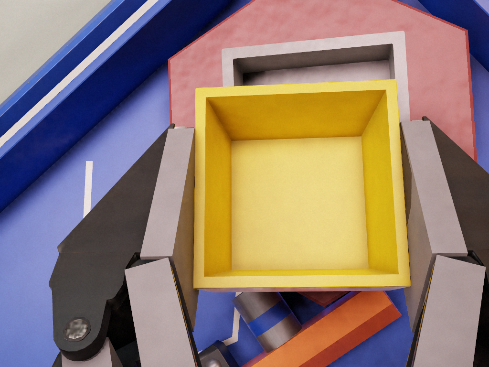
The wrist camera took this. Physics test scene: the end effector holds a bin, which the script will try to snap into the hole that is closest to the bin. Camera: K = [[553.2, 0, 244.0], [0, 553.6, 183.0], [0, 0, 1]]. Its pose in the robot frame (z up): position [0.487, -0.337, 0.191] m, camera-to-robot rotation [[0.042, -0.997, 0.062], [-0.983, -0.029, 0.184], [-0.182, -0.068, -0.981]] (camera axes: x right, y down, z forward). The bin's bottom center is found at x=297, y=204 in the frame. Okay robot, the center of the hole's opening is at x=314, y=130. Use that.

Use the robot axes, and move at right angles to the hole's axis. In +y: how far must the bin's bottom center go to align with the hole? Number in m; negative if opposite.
-0.0030
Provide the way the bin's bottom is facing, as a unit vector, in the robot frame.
[-0.15, 0.08, -0.98]
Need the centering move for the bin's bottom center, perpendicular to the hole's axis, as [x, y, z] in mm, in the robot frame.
[22.8, -3.0, 0.0]
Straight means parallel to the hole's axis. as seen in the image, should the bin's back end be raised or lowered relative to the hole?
it should be lowered.
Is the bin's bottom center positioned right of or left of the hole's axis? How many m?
0.0039 m left
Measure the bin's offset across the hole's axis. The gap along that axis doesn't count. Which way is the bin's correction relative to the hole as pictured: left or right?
Right
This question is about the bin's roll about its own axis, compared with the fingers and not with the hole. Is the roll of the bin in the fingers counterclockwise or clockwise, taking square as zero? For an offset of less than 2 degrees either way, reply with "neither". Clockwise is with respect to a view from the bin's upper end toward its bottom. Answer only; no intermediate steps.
neither
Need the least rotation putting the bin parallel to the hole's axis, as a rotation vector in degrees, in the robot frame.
[-5, -9, 0]
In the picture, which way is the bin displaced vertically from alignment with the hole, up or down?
Down
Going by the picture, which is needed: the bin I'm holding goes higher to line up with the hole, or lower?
higher
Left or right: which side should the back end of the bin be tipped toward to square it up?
Left
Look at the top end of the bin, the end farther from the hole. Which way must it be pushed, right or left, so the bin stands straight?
Left
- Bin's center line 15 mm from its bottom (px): x=297, y=193
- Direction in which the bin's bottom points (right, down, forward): [0.10, 0.22, 0.97]
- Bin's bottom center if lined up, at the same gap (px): x=311, y=120
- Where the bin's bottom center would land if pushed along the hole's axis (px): x=302, y=206
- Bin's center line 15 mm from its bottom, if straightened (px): x=292, y=202
